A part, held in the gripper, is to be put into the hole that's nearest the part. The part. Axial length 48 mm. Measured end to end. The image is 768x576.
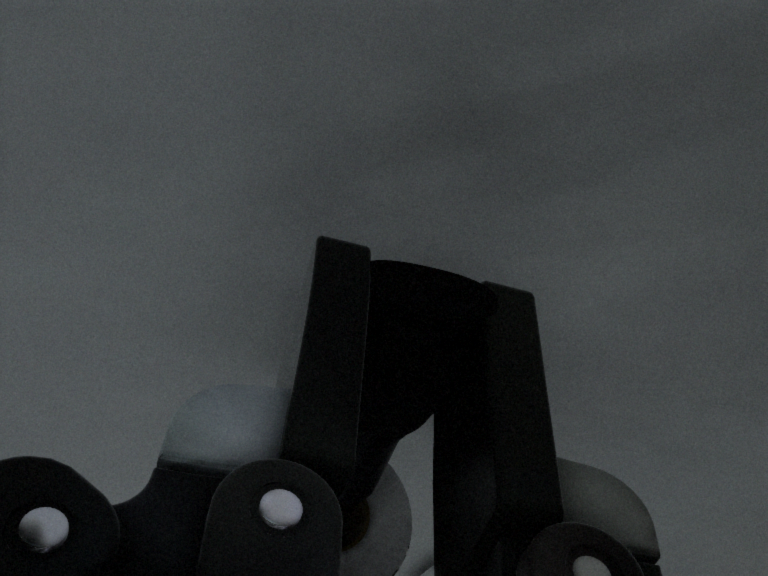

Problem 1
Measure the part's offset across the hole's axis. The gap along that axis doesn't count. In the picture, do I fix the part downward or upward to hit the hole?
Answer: Fix it downward in the picture.
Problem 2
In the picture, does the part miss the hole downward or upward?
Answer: It misses upward in the picture.
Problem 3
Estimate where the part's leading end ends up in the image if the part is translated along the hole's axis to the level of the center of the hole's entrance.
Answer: [329, 497]
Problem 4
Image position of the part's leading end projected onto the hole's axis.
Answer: [344, 490]
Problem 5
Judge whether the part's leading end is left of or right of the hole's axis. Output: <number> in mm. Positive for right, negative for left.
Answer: -0.1
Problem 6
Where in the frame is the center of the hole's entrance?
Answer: [329, 512]
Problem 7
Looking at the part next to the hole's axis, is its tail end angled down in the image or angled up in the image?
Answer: Up
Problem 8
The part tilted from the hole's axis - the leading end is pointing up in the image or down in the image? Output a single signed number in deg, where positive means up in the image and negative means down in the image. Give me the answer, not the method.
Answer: -6.9
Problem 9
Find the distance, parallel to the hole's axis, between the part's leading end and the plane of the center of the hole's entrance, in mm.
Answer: 10.2 mm
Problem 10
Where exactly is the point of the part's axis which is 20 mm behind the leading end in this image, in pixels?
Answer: [374, 408]
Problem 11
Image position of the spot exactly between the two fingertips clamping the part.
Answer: [402, 319]
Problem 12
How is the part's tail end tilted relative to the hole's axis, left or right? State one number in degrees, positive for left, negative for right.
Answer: 2.1
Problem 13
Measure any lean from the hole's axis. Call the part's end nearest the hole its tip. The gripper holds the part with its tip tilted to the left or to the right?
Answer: The tip is tilted to the right.
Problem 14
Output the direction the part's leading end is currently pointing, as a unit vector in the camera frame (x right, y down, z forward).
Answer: [-0.26, 0.65, 0.72]
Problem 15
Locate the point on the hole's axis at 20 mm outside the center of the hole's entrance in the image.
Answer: [361, 467]
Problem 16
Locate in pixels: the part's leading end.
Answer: [344, 475]
